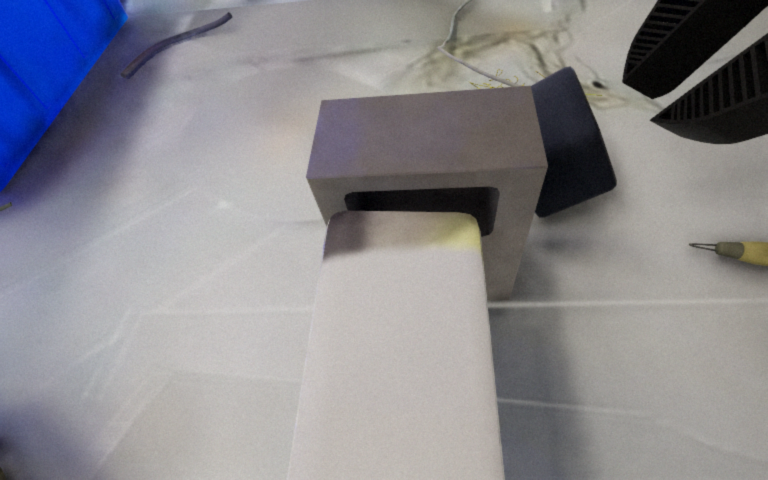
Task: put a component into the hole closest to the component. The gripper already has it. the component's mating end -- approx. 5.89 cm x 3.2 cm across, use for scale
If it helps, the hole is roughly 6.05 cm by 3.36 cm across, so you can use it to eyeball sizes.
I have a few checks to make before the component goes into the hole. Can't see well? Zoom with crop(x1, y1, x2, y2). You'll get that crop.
crop(250, 60, 670, 480)
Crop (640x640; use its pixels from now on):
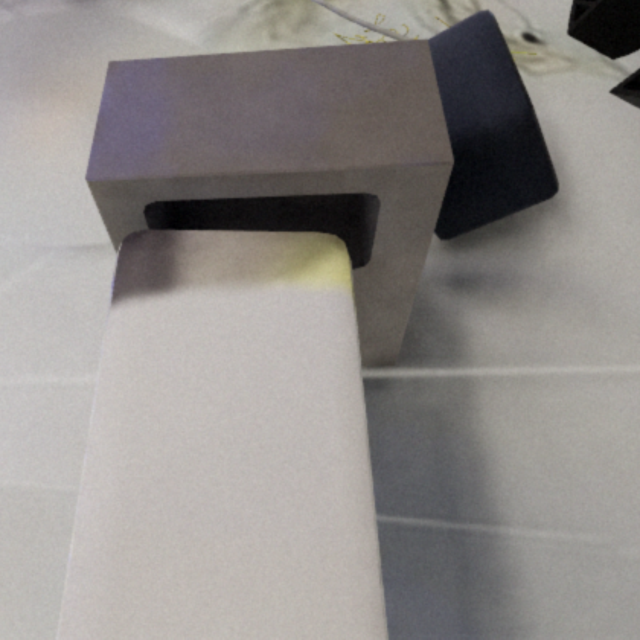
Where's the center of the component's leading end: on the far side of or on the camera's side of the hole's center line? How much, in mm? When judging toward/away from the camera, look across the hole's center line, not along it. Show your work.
Leading end at (233, 259), hole at (261, 237)
Gap along the axis ≈ 5.5 mm
Pushed straight in, it lands at (233, 243)
Its miss has a component of 6.5 px away from the camera
Scale that way ≈ 2.16 px/mm
Offset = 6.5 / 2.16 = 3.0 mm
Final answer: 3.0 mm to the far side
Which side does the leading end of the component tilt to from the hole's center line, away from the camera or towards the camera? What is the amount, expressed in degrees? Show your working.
If it were straight, the component would be seen about 56° from end-on
It's seen about 55° from end-on
Its back end leans 56 - 55 = 1° towards the camera, so its leading end points away from the camera
Final answer: 1° away
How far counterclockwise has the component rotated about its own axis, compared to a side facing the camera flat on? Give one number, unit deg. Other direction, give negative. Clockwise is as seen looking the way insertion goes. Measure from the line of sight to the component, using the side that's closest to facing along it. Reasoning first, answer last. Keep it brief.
Across its leading end, its midline runs from (136, 257) to (330, 262)
Square to the camera, that would run from (136, 257) to (330, 261)
So it's rolled about 0°
Final answer: 0
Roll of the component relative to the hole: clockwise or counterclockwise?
Clockwise
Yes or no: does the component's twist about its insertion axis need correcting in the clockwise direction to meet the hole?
No
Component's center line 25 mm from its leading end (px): (231, 341)
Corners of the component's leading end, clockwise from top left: (130, 223), (339, 228), (323, 291), (142, 286)
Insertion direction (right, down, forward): [0.05, -0.84, 0.54]
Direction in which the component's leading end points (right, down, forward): [0.04, -0.83, 0.55]
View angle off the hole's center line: 54°
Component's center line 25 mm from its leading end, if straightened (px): (230, 342)
